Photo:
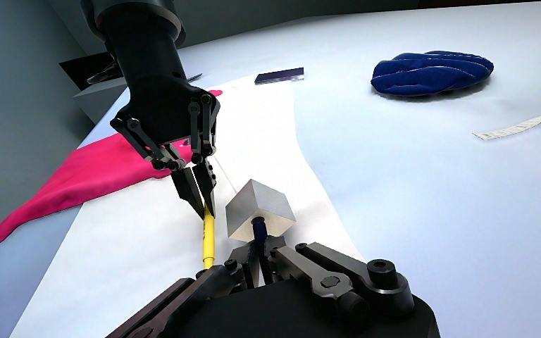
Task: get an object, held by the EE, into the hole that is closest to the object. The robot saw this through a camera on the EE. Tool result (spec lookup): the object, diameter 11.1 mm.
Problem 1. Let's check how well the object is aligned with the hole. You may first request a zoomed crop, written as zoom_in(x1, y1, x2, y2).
zoom_in(220, 190, 320, 290)
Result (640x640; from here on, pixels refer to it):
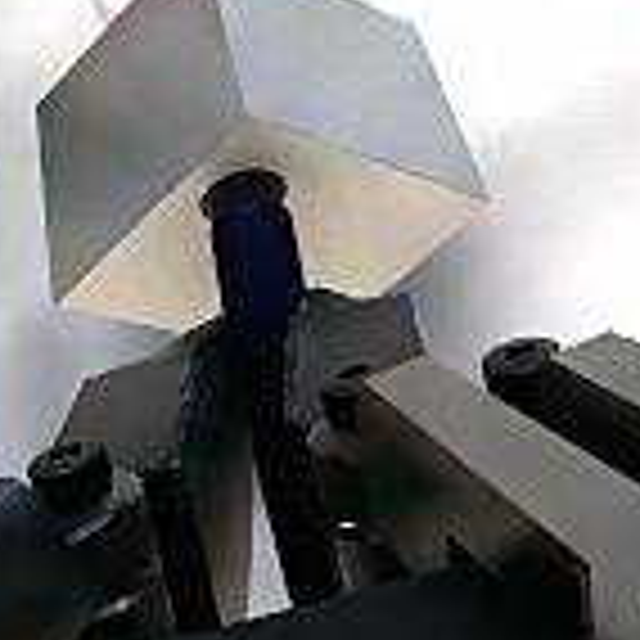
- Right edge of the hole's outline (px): [287, 185]

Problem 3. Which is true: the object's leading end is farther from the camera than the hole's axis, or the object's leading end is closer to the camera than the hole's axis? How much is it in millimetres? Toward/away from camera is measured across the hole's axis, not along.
1.5 mm closer
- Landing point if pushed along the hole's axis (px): [243, 190]
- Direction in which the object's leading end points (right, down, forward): [-0.21, -0.85, 0.49]
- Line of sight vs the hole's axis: 55.1 deg
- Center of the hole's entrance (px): [244, 197]

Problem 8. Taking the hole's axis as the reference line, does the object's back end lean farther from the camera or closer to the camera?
Farther

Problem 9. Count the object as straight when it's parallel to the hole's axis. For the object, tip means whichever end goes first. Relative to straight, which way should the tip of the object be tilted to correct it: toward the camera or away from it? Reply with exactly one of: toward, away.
away
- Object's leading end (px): [249, 215]

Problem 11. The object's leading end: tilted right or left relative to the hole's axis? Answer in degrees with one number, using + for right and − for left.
3.1
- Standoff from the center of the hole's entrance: 4.0 mm
